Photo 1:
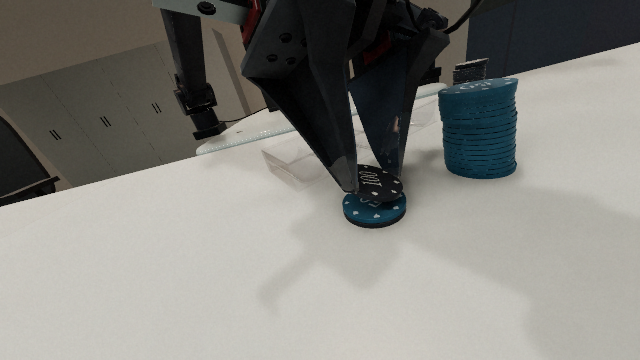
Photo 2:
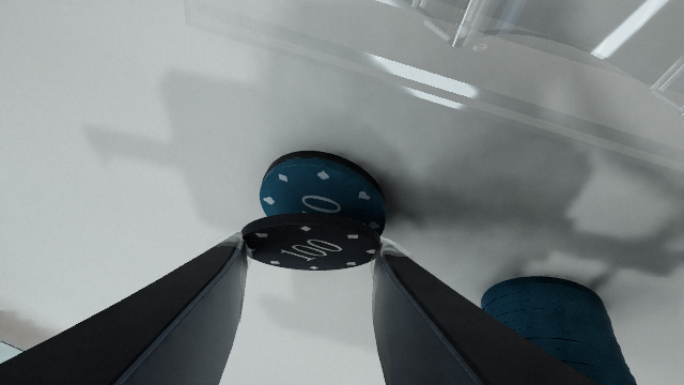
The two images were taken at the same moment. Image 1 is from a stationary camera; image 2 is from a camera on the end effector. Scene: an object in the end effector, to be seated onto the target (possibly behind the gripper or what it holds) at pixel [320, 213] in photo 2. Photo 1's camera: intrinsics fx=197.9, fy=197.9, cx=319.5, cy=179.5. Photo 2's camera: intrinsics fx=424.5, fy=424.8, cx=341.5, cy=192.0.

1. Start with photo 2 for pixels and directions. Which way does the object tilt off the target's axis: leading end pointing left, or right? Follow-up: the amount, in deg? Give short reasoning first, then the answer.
Leading end at (310, 240)
10 mm back along its center line: (309, 276)
If it were straight, that would be at (300, 270)
The difference has a component of 10.4 px right
At about 3.8 px/mm, that's 10.4 / 3.8 = 2.7 mm
Its rear end leans asin(2.7 / 10) = 16° that way, so its leading end points left
Final answer: left, 16°
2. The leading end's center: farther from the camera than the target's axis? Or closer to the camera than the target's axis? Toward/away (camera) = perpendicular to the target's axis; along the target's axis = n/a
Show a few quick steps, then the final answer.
Photo 2: leading end at (310, 240), target at (320, 213)
Photo 1: leading end at (368, 182), target at (372, 199)
Let g be the gap along the axis, d the offset away from photo 2's camera, and s the offset to the right in photo 2
s ≈ 0.0 mm
In photo 2 it looks 8.1 mm out along the axis: 0.79 g + 0.61 d = 8.1
In photo 1 it looks 10.1 mm out along the axis: 0.82 g - 0.44 d + 0.35 s = 10.1
Solving: g = 11.5 mm, d = -1.6 mm
Final answer: closer
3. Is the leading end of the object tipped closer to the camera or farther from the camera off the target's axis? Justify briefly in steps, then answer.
If it were straight, the object would be seen about 56° from end-on
It's seen about 70° from end-on
Its rear end leans 70 - 56 = 14° farther from the camera, so its leading end points closer to the camera
Final answer: closer
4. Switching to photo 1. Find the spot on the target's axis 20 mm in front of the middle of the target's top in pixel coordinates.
(368, 170)
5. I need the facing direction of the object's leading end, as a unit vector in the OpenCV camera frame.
[-0.12, 0.86, 0.50]
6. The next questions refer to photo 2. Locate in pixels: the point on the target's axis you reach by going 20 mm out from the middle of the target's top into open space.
(300, 269)
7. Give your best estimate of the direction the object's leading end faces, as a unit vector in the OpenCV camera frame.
[0.02, -0.89, 0.45]
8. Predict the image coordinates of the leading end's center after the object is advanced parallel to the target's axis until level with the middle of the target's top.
(321, 209)
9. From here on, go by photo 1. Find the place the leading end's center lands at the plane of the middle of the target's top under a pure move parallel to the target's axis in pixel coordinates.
(370, 198)
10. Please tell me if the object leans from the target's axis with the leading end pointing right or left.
left
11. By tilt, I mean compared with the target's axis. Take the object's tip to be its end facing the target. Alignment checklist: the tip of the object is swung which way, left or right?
left
